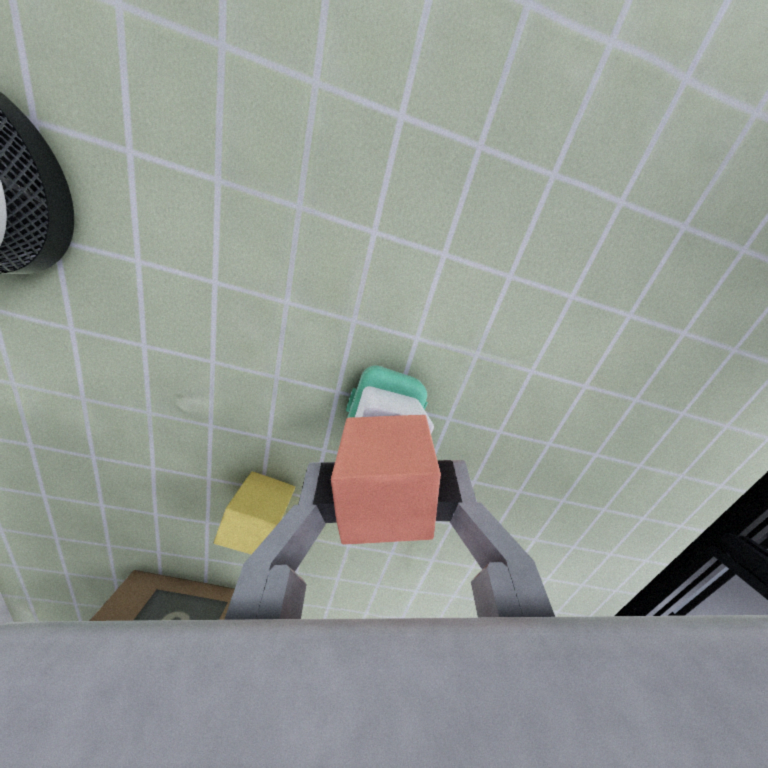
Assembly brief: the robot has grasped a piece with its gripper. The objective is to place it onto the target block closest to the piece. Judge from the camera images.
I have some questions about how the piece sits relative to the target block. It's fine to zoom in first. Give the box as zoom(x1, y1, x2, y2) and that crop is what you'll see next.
zoom(310, 390, 470, 550)
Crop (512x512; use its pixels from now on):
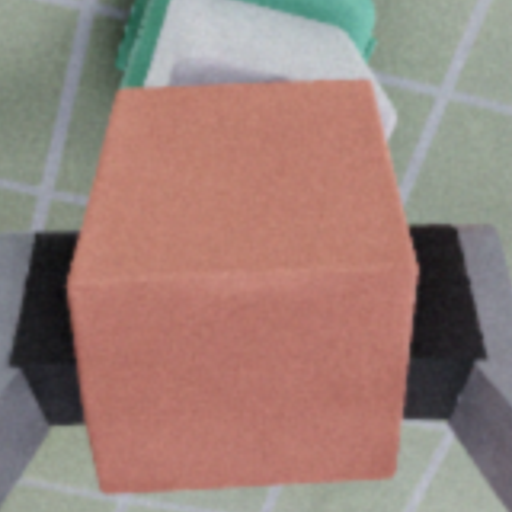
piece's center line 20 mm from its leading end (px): (250, 293)
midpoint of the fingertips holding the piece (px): (245, 242)
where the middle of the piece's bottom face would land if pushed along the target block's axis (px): (246, 173)
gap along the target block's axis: 0.19 cm
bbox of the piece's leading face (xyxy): [116, 76, 373, 272]
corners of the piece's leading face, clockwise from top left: (116, 83), (373, 76), (360, 267), (137, 272)
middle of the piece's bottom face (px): (247, 181)
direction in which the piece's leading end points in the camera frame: [-0.01, -0.46, 0.89]
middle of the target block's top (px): (259, 173)
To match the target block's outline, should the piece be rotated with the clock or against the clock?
with
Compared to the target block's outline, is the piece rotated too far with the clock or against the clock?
against
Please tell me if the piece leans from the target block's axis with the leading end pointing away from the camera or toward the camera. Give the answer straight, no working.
toward
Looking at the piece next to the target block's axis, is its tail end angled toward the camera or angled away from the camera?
away
